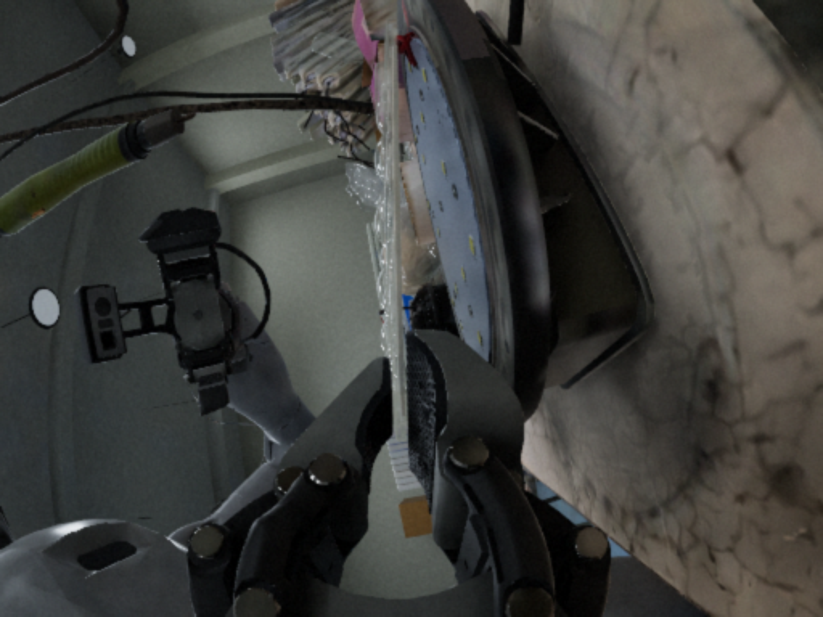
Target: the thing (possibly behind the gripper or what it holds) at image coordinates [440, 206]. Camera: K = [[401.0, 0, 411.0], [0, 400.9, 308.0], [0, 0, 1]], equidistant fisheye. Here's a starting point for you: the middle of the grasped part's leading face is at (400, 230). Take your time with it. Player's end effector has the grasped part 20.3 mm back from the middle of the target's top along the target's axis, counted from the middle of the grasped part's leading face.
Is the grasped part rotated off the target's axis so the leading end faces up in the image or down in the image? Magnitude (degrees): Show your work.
Leading end at (400, 230)
10 mm back along its center line: (380, 231)
If it were straight, that would be at (380, 235)
The difference has a component of 4.0 px up in the image
At about 2.03 px/mm, that's 4.0 / 2.03 = 2.0 mm
Its tail end leans asin(2.0 / 10) = 12° that way, so its leading end points down in the image
Answer: down, 12 degrees
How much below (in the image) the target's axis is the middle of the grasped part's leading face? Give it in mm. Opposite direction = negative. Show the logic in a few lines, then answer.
Leading end at (400, 230), target at (440, 206)
Gap along the axis ≈ 20.3 mm
Pushed straight on, it lands at (441, 221)
Its miss has a component of 14.9 px down in the image
Scale that way ≈ 2.08 px/mm
Offset = 14.9 / 2.08 = 7.2 mm
Answer: 7.2
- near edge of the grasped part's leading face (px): (401, 238)
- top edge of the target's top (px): (403, 54)
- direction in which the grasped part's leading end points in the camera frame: [1.00, -0.02, 0.02]
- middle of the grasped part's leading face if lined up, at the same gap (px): (397, 215)
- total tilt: 11 degrees
